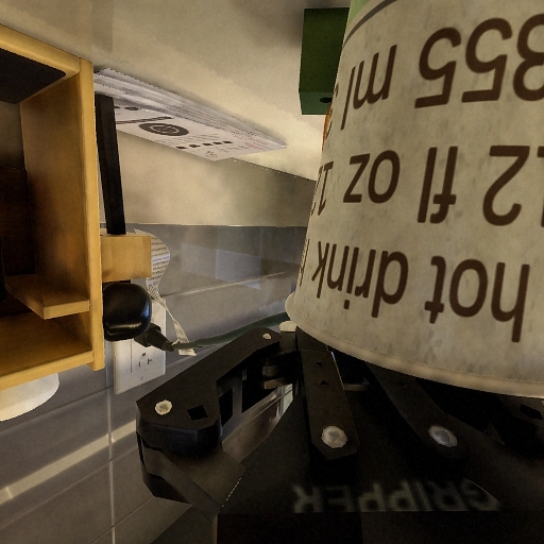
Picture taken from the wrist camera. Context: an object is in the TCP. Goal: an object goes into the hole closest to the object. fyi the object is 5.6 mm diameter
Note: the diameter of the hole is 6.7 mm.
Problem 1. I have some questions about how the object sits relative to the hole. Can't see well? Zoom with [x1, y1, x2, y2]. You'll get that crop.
[280, 30, 390, 140]
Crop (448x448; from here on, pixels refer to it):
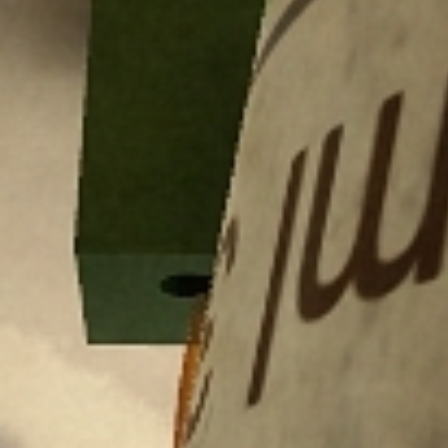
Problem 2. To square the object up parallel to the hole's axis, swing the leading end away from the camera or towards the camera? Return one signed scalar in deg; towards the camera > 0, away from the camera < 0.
-6
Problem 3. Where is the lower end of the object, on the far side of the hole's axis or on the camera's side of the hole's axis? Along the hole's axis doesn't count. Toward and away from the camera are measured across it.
camera's side
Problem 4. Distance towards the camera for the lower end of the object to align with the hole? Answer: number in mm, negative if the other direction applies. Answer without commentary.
-1.8
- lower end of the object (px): [212, 295]
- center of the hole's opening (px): [189, 285]
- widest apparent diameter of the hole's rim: 61 px
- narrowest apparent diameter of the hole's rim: 24 px
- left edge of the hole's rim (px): [158, 285]
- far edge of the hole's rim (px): [188, 297]
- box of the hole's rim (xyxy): [158, 273, 220, 297]
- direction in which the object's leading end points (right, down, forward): [0.04, -0.96, -0.29]
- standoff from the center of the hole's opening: 1.6 mm
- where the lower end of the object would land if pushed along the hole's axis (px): [213, 279]
